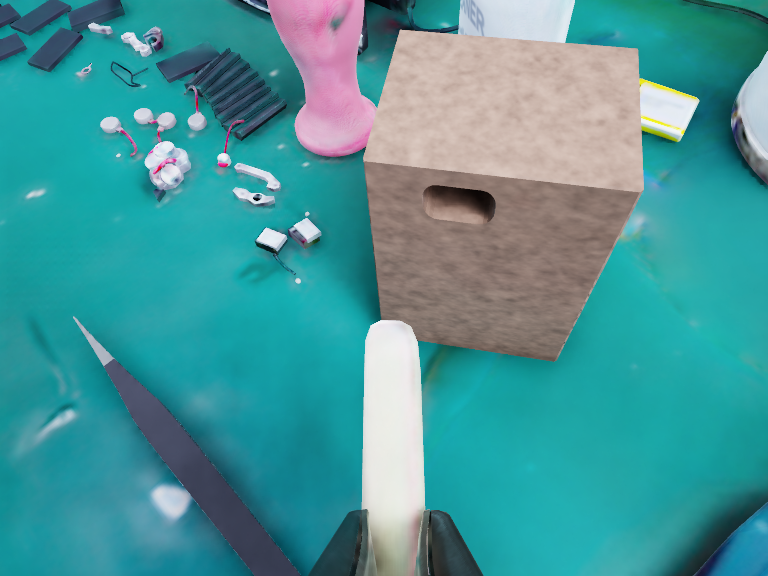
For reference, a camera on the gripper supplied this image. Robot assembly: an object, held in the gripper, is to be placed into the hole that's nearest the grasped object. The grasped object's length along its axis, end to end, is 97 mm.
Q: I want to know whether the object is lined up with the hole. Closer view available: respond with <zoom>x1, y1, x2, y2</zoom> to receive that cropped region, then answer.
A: <zoom>220, 140, 630, 550</zoom>
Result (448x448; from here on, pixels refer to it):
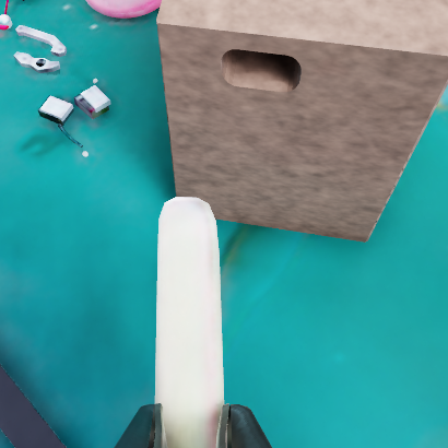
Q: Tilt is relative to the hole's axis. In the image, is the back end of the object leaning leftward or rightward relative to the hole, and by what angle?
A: Rightward, 11.1°
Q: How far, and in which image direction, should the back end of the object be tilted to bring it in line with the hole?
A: 11.1° to the left
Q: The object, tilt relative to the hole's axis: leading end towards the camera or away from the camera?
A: Towards
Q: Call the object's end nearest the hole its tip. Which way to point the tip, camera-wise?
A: Away from the camera.
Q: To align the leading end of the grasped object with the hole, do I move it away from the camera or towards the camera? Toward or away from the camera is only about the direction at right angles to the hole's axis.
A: Towards
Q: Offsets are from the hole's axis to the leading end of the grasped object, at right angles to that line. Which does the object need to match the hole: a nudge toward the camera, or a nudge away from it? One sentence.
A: It needs a nudge toward the camera.
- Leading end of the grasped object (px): (186, 199)
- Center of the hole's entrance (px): (260, 71)
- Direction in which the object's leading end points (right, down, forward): [0.00, -0.94, 0.34]
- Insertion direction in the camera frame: [0.19, -0.85, 0.50]
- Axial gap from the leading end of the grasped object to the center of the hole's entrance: 28.3 mm
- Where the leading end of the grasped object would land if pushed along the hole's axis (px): (213, 72)
